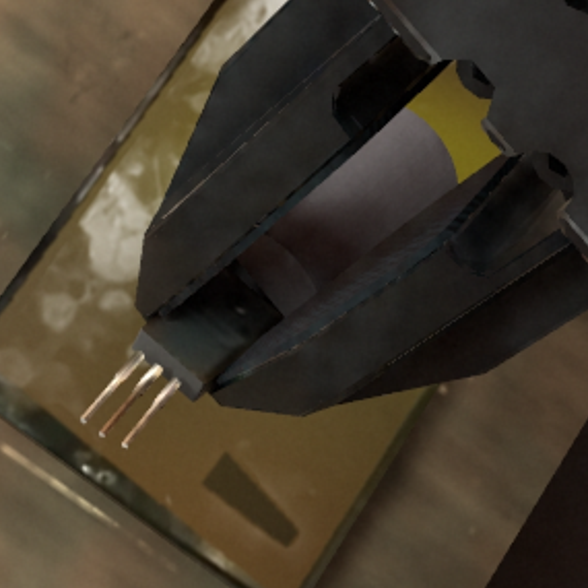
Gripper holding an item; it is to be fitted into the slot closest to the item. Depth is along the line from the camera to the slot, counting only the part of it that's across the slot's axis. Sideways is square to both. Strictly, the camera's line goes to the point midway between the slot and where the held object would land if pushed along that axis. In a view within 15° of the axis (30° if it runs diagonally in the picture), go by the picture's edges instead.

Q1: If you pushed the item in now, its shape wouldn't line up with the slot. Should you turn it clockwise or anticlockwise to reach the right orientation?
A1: Turn it clockwise.
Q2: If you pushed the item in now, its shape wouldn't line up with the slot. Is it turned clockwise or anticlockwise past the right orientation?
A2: It's turned anticlockwise past it.
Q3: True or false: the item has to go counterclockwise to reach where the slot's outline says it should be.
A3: False.
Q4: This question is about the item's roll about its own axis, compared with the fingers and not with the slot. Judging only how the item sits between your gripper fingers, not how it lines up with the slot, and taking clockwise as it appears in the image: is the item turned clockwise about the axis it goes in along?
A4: No
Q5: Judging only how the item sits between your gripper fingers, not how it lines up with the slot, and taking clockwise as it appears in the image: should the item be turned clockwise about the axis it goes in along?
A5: Yes
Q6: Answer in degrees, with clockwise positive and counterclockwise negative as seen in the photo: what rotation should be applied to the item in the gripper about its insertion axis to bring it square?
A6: +13°
